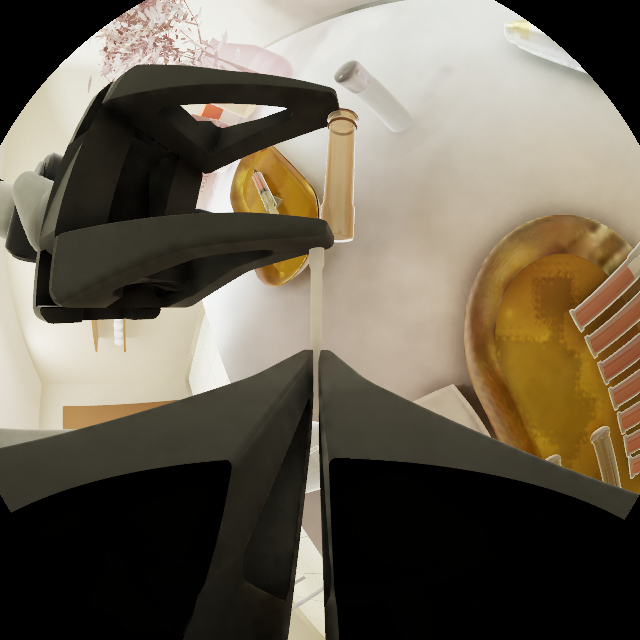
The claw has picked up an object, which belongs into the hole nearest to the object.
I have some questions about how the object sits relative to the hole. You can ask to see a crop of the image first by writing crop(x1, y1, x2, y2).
crop(230, 230, 370, 370)
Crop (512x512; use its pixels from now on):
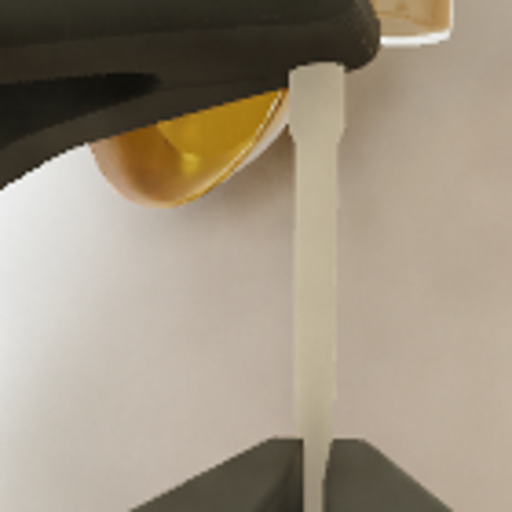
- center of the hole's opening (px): [387, 26]
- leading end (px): [317, 60]
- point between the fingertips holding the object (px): [318, 508]
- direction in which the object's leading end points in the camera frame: [0.01, -0.97, -0.25]
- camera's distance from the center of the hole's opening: 6.8 cm
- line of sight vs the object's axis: 88°
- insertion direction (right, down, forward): [0.03, -1.00, -0.08]
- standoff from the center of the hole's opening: 2.7 mm
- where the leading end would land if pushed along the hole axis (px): [318, 25]
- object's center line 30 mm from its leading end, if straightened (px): [306, 472]
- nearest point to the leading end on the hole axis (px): [387, 62]
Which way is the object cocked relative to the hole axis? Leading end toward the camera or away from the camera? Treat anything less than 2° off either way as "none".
toward
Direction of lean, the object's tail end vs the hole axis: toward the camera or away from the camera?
away
